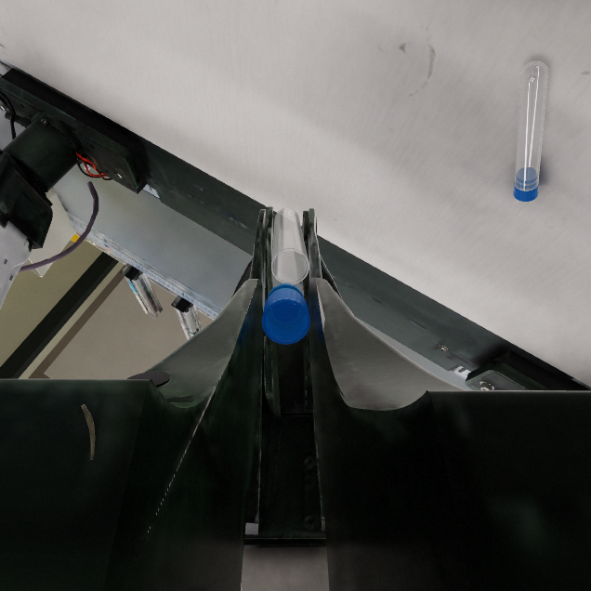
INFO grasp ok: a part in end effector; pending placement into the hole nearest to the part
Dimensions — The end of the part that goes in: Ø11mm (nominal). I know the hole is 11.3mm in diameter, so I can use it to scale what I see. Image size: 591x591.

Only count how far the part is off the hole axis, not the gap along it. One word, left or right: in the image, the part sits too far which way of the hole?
left

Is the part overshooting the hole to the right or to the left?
left

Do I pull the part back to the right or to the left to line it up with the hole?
right

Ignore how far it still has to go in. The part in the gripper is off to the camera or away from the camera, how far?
Away from the camera, 6.4 mm.

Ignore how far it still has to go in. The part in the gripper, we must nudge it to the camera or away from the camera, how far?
To the camera, 6.4 mm.
